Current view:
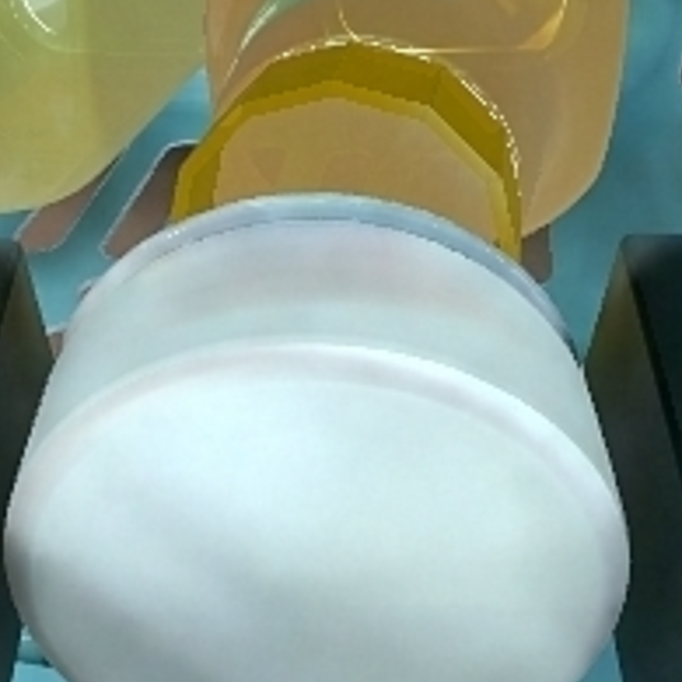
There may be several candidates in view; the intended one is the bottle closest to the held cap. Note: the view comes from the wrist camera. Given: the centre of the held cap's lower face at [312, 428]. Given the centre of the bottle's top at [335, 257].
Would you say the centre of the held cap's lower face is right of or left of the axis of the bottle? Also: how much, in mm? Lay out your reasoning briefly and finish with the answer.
Leading end at [312, 428], bottle at [335, 257]
Gap along the axis ≈ 25.1 mm
Pushed straight on, it lands at [360, 274]
Its miss has a component of 29.2 px right
Scale that way ≈ 10.71 px/mm
Offset = 29.2 / 10.71 = 2.7 mm
Answer: Right, 2.7 mm

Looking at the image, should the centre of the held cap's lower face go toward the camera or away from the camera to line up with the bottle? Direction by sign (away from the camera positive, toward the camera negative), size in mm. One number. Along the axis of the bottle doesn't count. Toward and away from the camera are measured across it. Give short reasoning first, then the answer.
Leading end at [312, 428], bottle at [335, 257]
Gap along the axis ≈ 25.1 mm
Pushed straight on, it lands at [360, 274]
Its miss has a component of 8.6 px away from the camera
Scale that way ≈ 9.52 px/mm
Offset = 8.6 / 9.52 = 0.9 mm
Answer: -0.9

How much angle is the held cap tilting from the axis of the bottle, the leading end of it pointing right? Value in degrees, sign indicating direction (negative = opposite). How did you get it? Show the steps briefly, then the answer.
Leading end at [312, 428]
10 mm back along its center line: [310, 524]
If it were straight, that would be at [285, 515]
The difference has a component of 27.1 px right
At about 15.13 px/mm, that's 27.1 / 15.13 = 1.8 mm
Its rear end leans asin(1.8 / 10) = 10° that way, so its leading end points left
Answer: -10
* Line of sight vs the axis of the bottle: 28°
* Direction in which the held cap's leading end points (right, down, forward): [0.07, -0.59, 0.80]
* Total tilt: 10°
